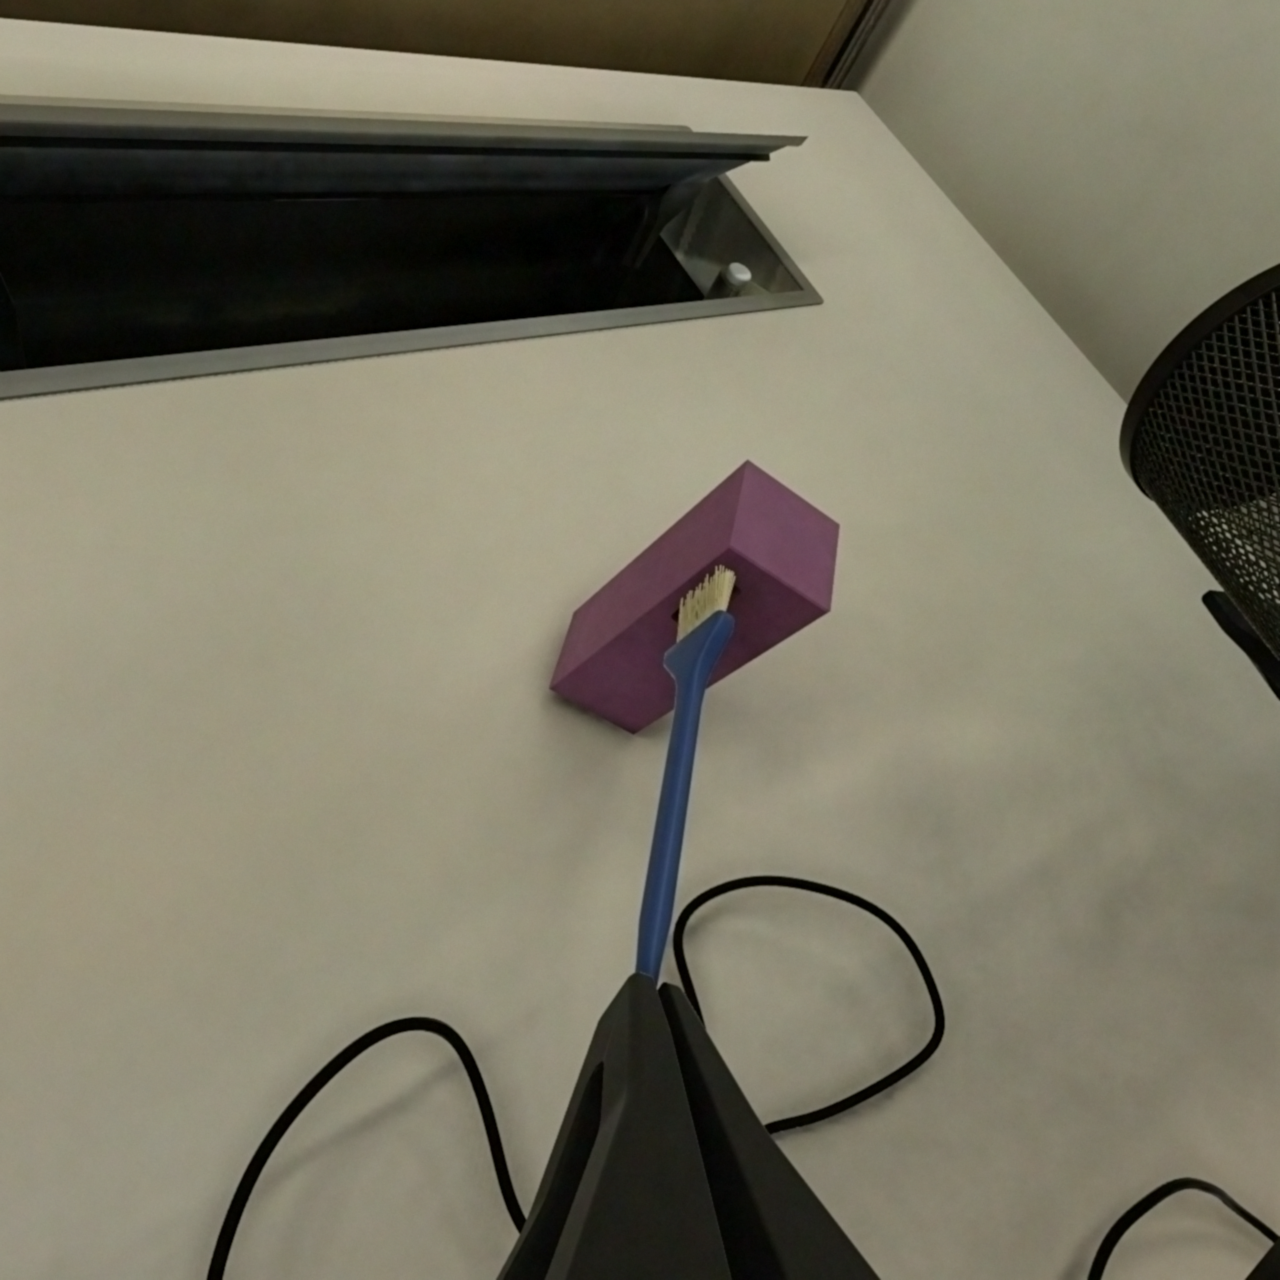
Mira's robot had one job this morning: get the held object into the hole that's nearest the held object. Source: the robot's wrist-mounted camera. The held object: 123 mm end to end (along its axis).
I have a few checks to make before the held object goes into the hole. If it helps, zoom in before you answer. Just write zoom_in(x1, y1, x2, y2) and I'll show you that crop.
zoom_in(430, 460, 930, 960)
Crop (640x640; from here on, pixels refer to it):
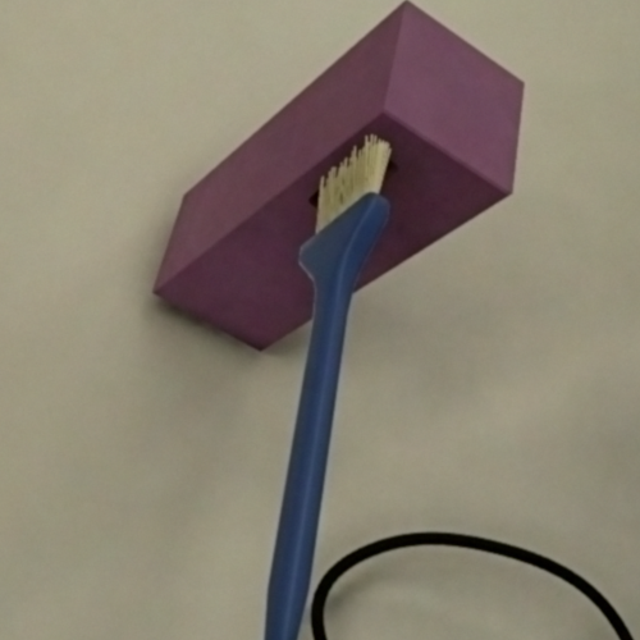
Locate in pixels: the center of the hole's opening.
(352, 185)
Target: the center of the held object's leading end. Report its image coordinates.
(353, 163)
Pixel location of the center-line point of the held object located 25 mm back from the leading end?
(338, 258)
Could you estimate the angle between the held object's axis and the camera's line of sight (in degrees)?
42.5
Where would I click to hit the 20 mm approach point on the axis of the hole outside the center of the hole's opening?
(335, 262)
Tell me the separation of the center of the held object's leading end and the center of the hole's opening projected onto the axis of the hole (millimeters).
8
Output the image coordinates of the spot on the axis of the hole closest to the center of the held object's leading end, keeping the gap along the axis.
(346, 213)
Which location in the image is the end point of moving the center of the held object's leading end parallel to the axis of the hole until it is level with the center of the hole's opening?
(360, 134)
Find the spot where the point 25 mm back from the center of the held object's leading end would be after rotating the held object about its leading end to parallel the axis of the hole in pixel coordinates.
(331, 267)
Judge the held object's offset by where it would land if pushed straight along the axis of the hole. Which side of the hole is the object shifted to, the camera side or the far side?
The camera side, 15 mm.
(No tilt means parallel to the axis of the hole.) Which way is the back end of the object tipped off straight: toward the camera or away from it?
The back end is tipped toward the camera.
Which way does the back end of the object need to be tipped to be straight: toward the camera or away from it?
The back end needs to be tipped away from the camera.
